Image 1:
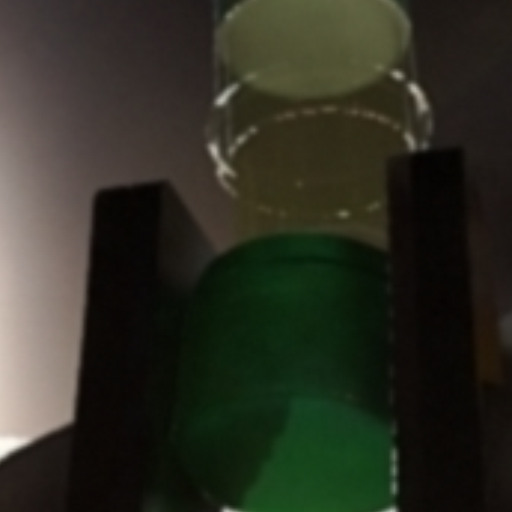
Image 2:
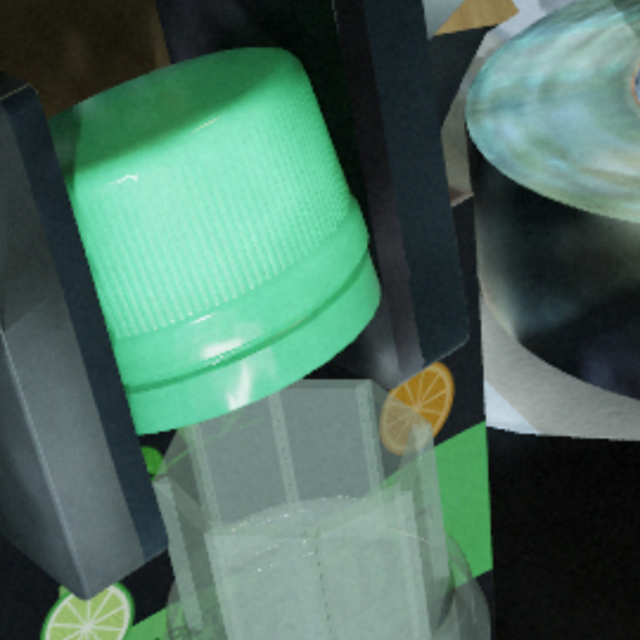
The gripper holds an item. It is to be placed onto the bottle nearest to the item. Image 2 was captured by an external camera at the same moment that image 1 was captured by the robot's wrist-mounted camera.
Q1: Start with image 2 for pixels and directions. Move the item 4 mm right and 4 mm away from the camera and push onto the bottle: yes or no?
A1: No. That move goes the wrong way. Swing the item's rear end 10 degrees right and 10 degrees toward the camera, pivoting on its leading end. Move the item 4 mm right and 4 mm toward the camera. Then slide it straight on.
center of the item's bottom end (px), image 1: (311, 312)
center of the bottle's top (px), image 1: (328, 269)
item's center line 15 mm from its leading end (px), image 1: (302, 435)
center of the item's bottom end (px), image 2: (217, 348)
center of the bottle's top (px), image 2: (290, 453)
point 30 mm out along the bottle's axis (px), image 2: (221, 75)
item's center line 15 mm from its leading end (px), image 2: (142, 162)
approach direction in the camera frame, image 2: [0.23, 0.79, 0.57]
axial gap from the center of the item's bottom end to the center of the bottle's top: 8 mm
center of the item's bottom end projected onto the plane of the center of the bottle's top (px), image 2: (234, 431)
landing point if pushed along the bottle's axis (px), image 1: (307, 247)
